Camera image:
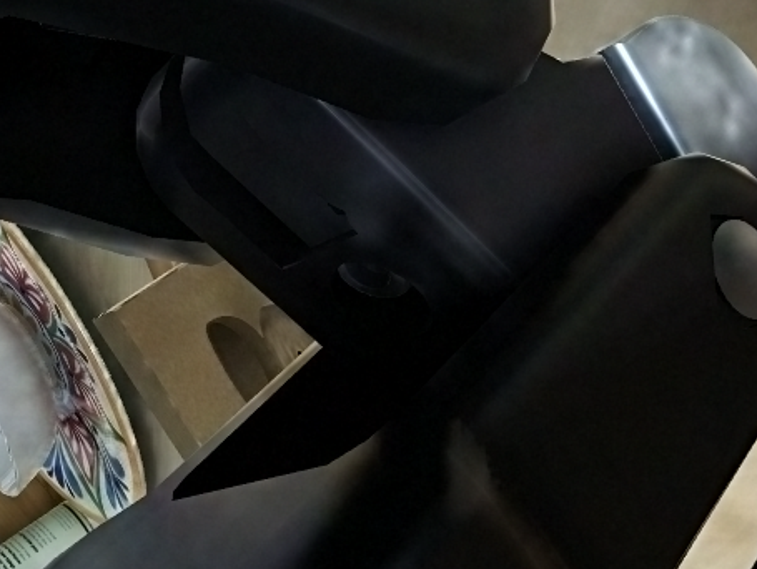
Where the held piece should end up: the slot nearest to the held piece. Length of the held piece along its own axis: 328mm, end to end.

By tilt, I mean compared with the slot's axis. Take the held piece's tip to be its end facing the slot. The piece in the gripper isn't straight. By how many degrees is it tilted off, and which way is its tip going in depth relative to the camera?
13°, tip away from the camera
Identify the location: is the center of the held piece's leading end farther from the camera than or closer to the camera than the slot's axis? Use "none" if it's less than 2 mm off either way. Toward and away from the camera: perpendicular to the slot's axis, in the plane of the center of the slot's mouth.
none
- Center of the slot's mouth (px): [252, 366]
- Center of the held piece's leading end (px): [293, 351]
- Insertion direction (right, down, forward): [-0.50, 0.18, 0.85]
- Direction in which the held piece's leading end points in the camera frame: [-0.31, 0.08, 0.95]
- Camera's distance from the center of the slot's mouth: 26.7 cm
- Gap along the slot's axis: 25.6 mm
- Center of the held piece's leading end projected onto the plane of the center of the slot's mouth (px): [246, 364]
